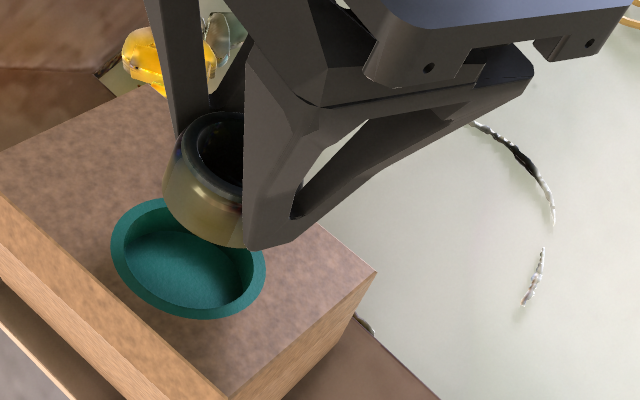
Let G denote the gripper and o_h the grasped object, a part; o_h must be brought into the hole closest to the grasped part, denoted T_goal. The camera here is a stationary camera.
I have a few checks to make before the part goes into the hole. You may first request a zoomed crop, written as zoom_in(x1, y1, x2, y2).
zoom_in(120, 70, 410, 360)
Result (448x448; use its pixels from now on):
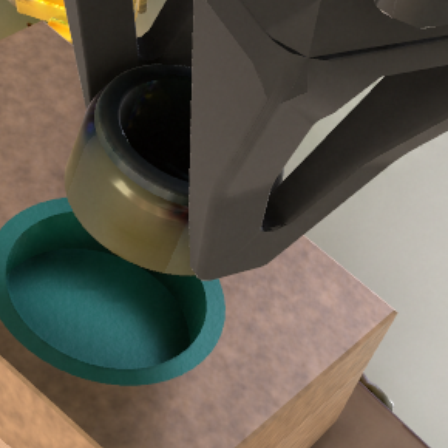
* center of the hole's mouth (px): [108, 286]
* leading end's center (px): [162, 201]
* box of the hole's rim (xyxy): [5, 211, 206, 368]
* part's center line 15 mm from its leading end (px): [188, 140]
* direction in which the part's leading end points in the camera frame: [-0.35, 0.67, 0.65]
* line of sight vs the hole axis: 43°
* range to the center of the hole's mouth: 28.3 cm
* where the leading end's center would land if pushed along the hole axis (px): [131, 276]
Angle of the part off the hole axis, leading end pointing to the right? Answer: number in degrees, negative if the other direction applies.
-1
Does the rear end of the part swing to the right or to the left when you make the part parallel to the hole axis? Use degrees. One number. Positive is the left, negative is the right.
+1
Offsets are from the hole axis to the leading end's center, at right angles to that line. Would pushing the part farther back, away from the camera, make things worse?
Yes
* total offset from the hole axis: 5.5 mm
